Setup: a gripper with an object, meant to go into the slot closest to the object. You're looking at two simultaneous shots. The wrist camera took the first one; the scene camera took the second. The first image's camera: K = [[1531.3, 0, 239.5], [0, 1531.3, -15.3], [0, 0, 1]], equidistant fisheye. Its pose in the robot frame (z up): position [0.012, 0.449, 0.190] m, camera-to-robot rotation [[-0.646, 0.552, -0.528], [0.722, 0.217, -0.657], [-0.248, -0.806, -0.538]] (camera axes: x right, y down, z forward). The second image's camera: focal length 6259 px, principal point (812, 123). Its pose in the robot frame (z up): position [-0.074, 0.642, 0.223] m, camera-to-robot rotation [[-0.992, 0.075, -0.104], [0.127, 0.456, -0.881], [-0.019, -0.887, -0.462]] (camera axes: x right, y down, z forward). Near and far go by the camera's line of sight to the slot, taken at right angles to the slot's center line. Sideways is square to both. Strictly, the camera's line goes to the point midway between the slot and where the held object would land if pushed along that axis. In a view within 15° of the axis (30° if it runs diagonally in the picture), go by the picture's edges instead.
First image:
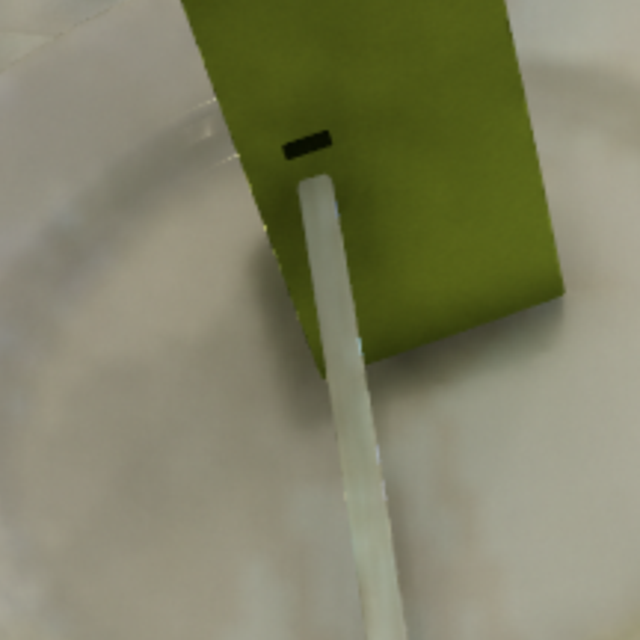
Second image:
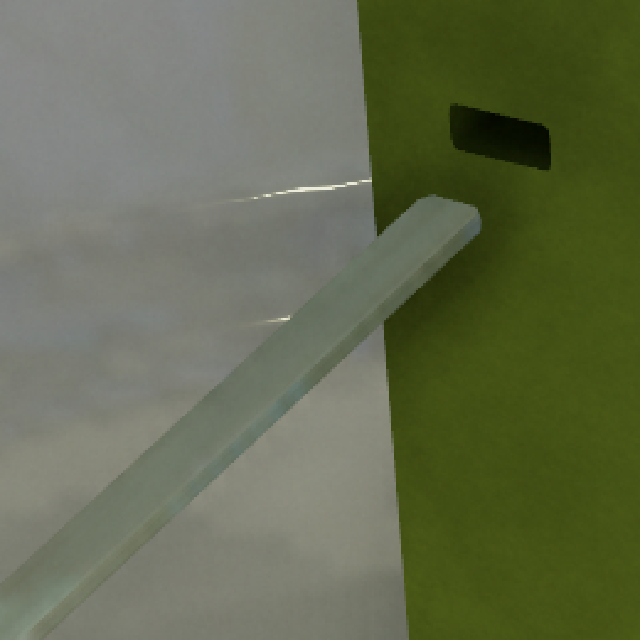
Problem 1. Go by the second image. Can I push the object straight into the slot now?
Not yet. Swing the object's rear end 4.7° up in the image and 15.6° towards the camera, pivoting on its leading end. Twist it 6.3° clockwise, as seen from its rear end. Shift the object 1.8 mm up in the image and 2.4 mm towards the camera. Then slide it straight in.

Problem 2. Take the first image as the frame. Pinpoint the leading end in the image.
(314, 179)

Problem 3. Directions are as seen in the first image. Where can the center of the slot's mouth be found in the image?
(307, 145)

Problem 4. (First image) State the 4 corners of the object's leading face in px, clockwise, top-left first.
(296, 182), (329, 172), (332, 177), (299, 186)

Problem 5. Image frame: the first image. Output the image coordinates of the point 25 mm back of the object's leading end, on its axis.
(337, 335)

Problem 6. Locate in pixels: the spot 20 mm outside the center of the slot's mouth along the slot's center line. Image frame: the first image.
(339, 237)

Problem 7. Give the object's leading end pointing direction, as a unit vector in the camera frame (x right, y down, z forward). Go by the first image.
[-0.09, -0.73, 0.68]

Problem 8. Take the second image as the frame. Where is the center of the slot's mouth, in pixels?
(500, 137)

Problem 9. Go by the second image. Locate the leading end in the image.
(455, 209)

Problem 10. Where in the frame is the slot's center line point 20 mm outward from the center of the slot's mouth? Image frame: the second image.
(302, 285)

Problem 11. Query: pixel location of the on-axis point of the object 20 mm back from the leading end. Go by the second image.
(227, 418)

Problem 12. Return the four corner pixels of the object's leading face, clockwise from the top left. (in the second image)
(422, 192), (483, 208), (489, 226), (429, 209)

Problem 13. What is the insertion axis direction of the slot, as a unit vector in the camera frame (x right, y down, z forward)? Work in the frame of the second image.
[0.51, -0.41, 0.76]

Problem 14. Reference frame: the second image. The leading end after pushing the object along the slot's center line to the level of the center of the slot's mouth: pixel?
(494, 180)

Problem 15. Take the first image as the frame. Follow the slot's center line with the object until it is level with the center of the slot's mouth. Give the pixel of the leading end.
(308, 162)
